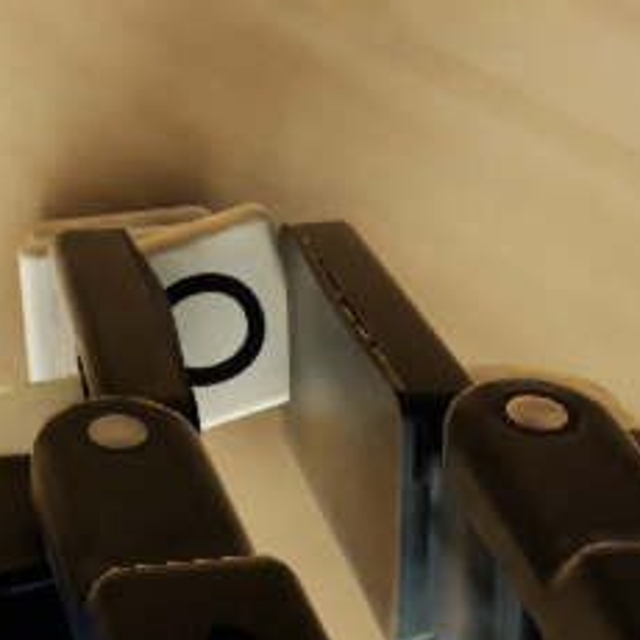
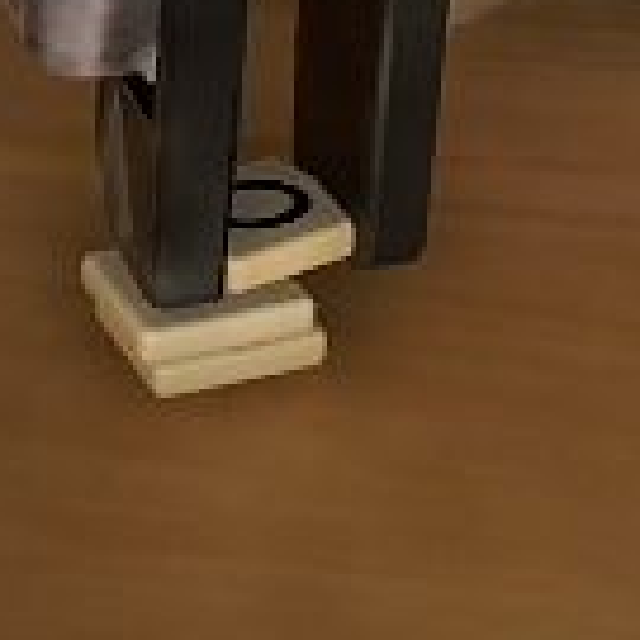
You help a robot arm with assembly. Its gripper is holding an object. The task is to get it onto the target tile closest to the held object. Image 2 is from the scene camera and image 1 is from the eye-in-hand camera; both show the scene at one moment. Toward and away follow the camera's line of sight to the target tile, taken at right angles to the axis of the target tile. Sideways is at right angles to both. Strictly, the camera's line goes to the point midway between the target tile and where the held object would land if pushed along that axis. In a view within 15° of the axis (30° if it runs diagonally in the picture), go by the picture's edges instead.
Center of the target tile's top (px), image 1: (124, 333)
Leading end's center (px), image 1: (196, 317)
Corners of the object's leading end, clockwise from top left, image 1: (74, 257), (259, 196), (316, 376), (134, 437)
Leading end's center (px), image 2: (254, 239)
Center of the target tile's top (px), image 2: (197, 274)
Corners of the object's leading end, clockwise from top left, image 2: (127, 230), (275, 184), (382, 249), (232, 300)
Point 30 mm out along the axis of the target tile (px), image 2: (202, 3)
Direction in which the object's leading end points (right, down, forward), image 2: [-0.06, 0.92, 0.38]
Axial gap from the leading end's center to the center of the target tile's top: 1.9 mm
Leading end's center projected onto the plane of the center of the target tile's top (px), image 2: (254, 256)
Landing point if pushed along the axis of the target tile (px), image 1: (192, 310)
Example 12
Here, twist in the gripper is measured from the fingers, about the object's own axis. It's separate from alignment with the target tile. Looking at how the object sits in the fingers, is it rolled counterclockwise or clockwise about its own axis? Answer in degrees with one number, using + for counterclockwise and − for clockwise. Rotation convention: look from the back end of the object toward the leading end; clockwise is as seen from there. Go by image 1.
16
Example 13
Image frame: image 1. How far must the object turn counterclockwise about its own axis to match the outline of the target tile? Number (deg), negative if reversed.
-13
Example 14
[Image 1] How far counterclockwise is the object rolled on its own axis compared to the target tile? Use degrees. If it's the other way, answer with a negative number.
13
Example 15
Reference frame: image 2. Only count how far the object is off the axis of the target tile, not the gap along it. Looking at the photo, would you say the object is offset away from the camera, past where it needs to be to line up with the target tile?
Yes
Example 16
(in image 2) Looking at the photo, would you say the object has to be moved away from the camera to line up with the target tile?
No
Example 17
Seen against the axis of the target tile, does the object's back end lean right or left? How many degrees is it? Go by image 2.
Left, 1°
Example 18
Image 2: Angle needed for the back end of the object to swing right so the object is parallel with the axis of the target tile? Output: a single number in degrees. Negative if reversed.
1
